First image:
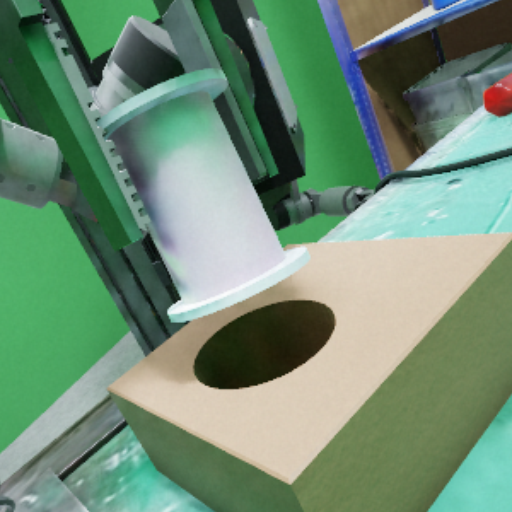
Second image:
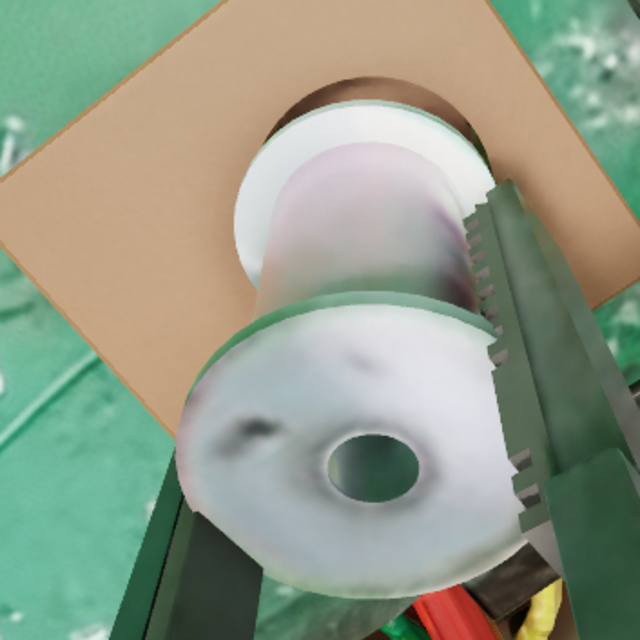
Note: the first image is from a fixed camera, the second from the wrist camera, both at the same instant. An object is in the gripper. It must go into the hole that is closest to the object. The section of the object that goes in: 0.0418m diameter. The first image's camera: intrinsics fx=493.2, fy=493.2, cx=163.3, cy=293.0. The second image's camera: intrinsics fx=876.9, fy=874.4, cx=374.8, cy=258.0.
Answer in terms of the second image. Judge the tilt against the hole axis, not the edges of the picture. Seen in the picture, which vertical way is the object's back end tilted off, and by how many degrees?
Down, 13°

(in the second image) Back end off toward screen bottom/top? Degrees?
Toward screen bottom, 13°

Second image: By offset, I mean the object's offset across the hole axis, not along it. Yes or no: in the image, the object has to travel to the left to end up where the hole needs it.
No
